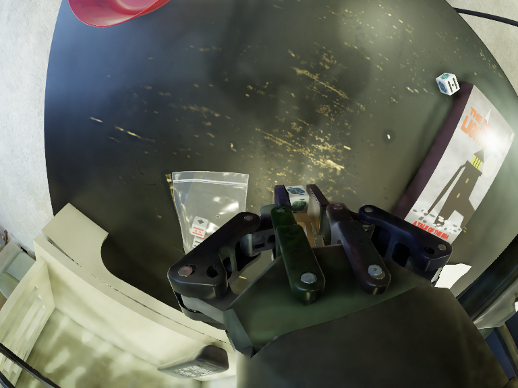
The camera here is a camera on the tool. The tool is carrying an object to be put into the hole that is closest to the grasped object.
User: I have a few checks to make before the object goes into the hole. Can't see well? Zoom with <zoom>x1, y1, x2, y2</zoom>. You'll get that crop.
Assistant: <zoom>260, 140, 360, 240</zoom>
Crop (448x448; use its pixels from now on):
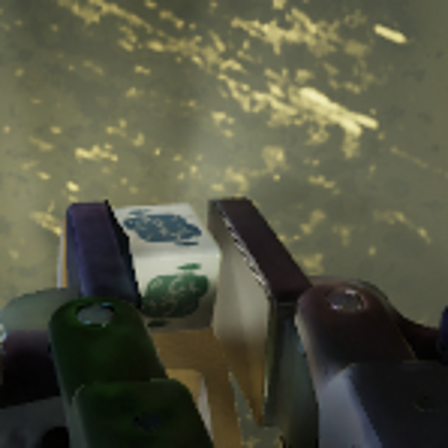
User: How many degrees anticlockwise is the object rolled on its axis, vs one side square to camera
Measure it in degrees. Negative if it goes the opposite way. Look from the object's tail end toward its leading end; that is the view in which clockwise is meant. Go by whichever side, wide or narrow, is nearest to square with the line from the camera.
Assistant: 22
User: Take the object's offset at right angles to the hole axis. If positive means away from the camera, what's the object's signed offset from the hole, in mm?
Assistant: +4 mm
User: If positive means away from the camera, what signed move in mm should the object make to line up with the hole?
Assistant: -4 mm
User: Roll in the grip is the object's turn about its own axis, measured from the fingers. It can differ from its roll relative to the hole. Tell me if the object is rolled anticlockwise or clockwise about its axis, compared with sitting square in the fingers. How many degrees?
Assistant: Anticlockwise, 8 degrees
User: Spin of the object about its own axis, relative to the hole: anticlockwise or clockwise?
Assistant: Anticlockwise
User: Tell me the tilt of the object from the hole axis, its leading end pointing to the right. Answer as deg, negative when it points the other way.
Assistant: 0
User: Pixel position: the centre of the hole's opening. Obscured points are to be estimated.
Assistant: (151, 404)
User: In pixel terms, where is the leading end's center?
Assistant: (153, 308)
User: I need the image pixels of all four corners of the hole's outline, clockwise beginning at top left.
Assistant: (92, 366), (202, 370), (215, 445), (94, 441)
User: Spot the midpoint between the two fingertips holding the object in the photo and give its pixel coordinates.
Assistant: (159, 253)
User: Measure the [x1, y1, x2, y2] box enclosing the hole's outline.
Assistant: [92, 366, 215, 445]
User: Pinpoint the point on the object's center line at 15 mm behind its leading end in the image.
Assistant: (163, 231)
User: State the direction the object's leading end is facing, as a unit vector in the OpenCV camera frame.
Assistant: [-0.03, 0.85, 0.52]
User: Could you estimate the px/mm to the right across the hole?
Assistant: 5.7
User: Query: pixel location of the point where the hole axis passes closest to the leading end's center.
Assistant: (163, 325)
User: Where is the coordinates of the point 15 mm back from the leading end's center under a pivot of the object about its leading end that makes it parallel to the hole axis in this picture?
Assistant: (162, 232)
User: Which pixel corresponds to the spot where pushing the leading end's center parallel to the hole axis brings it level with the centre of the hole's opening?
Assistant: (142, 387)
